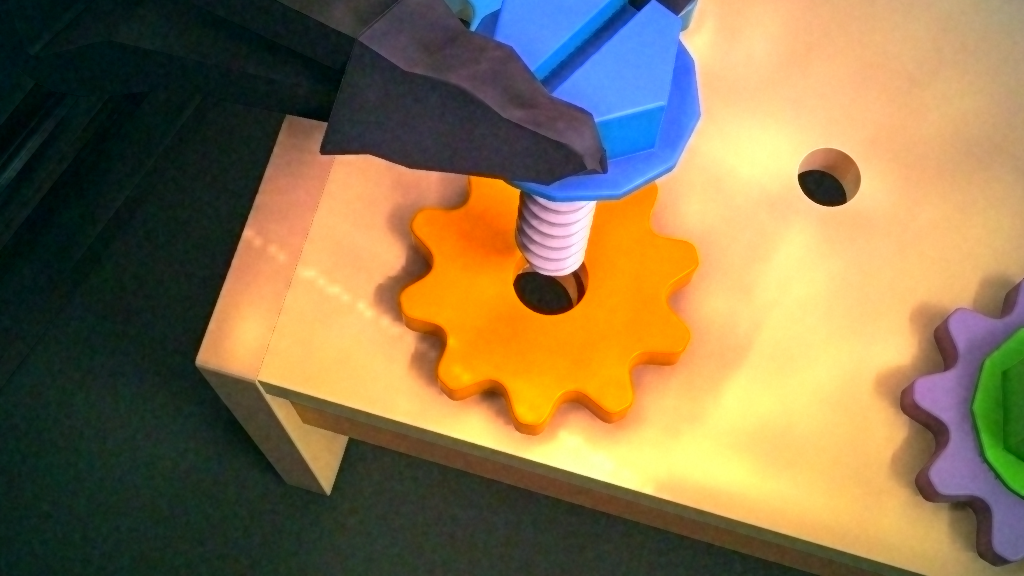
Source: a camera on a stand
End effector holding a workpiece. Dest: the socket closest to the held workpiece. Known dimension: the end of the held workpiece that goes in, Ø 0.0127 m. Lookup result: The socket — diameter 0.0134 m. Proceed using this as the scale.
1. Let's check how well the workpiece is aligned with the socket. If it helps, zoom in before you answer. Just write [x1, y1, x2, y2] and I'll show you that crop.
[450, 140, 650, 340]
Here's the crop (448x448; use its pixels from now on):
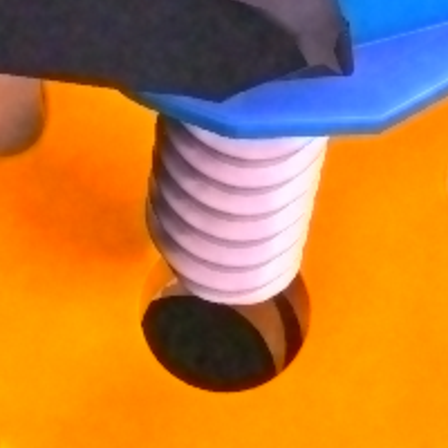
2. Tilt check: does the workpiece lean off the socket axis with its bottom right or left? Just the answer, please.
Left
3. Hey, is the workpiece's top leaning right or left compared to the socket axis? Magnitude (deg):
2° right
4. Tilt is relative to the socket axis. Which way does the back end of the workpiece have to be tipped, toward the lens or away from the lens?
Toward the lens
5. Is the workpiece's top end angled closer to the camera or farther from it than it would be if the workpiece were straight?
It's angled farther from the camera.
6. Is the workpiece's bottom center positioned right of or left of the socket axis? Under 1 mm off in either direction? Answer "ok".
ok
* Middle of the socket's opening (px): [224, 310]
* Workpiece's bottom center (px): [229, 246]
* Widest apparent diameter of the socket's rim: 170 px
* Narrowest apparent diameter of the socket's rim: 159 px
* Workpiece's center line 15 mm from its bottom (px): [246, 149]
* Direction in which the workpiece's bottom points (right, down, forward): [-0.06, 0.43, 0.90]
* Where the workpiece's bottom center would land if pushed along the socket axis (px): [221, 310]
